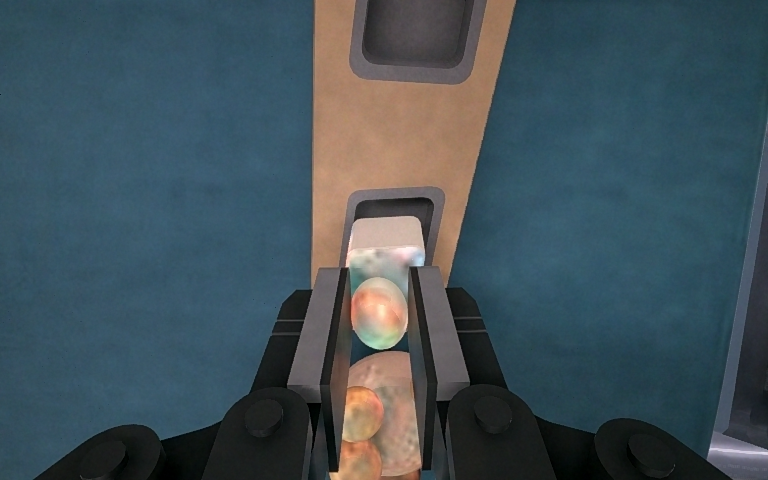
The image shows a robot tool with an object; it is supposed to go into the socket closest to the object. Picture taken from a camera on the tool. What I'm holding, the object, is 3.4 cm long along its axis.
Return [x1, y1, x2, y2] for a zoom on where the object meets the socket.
[300, 130, 530, 360]
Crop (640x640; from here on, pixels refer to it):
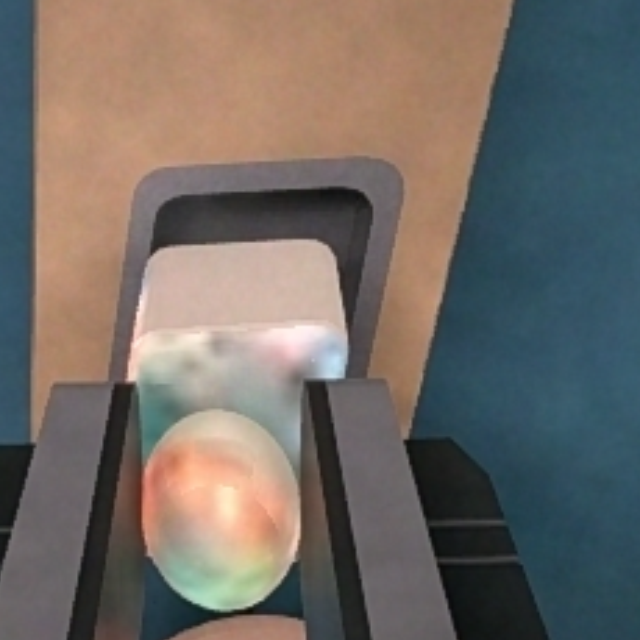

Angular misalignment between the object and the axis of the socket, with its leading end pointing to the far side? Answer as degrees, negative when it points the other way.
4.4

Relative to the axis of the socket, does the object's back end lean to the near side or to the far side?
Near side

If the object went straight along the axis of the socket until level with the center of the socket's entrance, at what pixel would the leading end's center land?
[224, 328]

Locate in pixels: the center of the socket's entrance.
[245, 307]

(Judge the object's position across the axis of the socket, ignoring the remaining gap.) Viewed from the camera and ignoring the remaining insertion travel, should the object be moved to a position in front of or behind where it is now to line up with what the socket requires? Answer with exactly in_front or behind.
in_front

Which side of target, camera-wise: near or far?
Far.

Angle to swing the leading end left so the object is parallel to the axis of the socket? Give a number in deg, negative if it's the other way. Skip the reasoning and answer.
0.2

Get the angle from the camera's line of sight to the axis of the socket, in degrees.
33.1°

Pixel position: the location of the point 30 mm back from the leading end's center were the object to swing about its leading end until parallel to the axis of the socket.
[219, 542]

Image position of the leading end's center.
[224, 346]

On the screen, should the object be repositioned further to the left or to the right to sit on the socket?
It should be repositioned further to the right.

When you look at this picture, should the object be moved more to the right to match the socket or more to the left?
right

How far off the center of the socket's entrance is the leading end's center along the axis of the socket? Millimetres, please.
3.5 mm

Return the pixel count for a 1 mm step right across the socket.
9.0

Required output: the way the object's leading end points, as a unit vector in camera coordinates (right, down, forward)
[0.01, -0.48, 0.88]
